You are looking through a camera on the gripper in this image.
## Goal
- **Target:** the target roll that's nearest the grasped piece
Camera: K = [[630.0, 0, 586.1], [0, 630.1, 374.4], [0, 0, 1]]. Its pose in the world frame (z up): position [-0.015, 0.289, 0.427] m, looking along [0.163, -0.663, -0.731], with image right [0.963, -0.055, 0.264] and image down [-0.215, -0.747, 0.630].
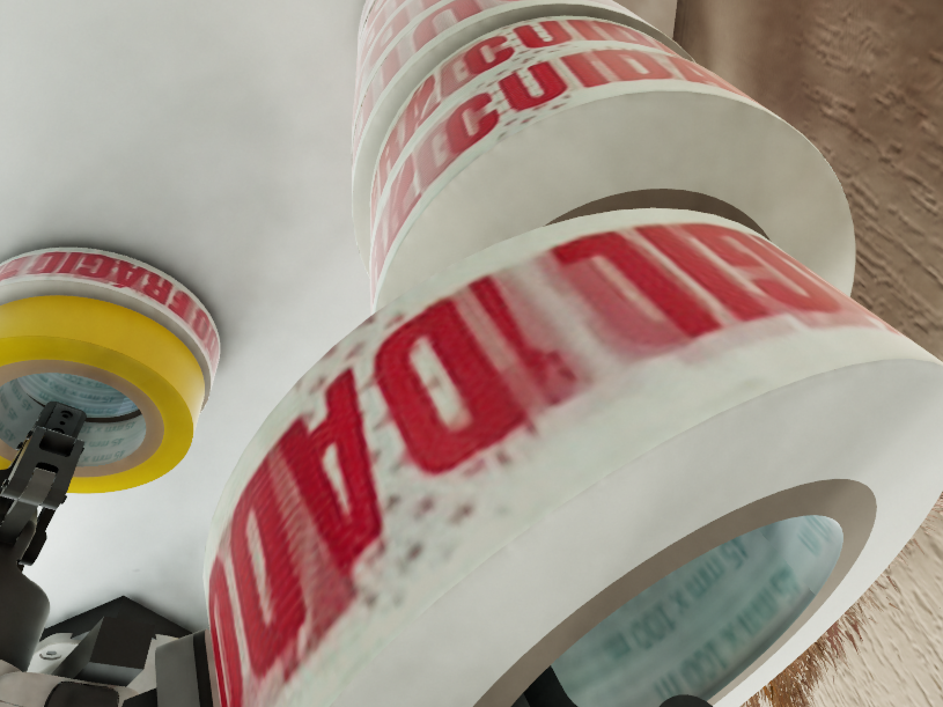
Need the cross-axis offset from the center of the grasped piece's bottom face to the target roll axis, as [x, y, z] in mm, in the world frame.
[30.2, 0.4, 0.0]
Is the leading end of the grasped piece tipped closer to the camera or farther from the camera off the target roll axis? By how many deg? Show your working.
If it were straight, the grasped piece would be seen about 53° from end-on
It's seen about 59° from end-on
Its rear end leans 59 - 53 = 6° farther from the camera, so its leading end points closer to the camera
=> 6 degrees closer
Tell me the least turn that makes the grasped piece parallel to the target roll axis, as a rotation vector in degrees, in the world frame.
[-4, -14, 0]
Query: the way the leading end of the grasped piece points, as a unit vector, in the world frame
[-0.24, 0.06, -0.97]
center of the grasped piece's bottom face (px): (564, 496)
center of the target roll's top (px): (630, 349)
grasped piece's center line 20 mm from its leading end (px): (610, 566)
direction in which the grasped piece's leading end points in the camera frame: [-0.49, -0.60, 0.63]
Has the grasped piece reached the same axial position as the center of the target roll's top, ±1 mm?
no
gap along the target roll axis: 44.1 mm
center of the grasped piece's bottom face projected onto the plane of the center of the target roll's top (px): (526, 373)
